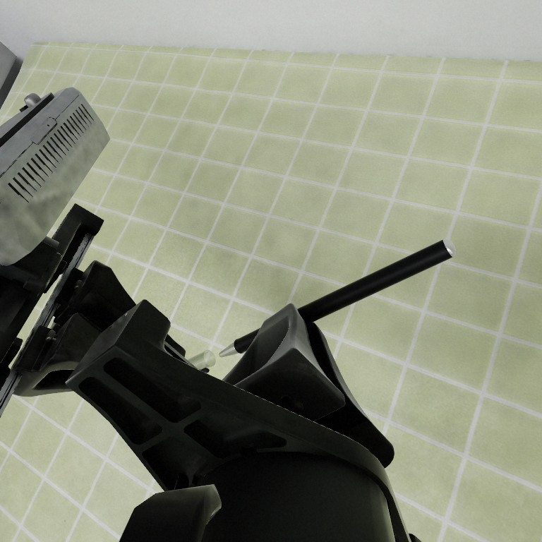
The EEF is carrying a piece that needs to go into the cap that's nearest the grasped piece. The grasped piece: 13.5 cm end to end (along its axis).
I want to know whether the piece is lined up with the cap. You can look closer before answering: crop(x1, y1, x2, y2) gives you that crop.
crop(200, 300, 300, 400)
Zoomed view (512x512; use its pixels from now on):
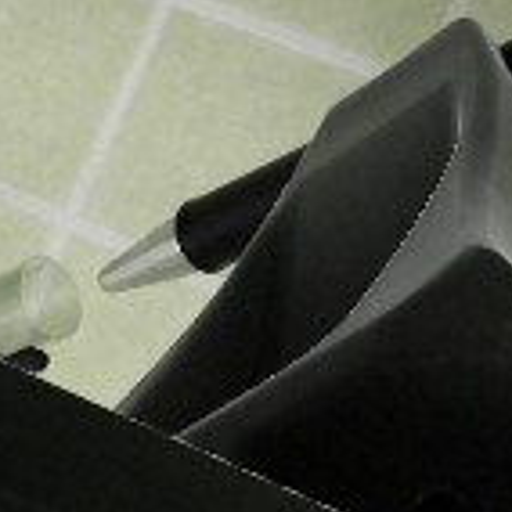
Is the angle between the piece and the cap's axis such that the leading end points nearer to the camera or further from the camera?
further
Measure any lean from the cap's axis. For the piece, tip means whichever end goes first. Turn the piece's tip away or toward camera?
toward
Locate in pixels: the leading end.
(107, 281)
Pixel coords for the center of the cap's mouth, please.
(51, 297)
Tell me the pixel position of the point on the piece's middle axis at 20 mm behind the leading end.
(231, 223)
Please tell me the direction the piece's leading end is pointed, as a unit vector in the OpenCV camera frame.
[-0.74, 0.43, 0.52]
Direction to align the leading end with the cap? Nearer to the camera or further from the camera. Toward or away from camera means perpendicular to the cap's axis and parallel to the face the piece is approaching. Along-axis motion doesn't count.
nearer
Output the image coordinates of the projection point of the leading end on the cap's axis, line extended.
(60, 293)
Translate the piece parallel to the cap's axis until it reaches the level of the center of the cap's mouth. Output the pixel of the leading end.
(97, 285)
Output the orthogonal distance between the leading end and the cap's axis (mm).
8.1 mm
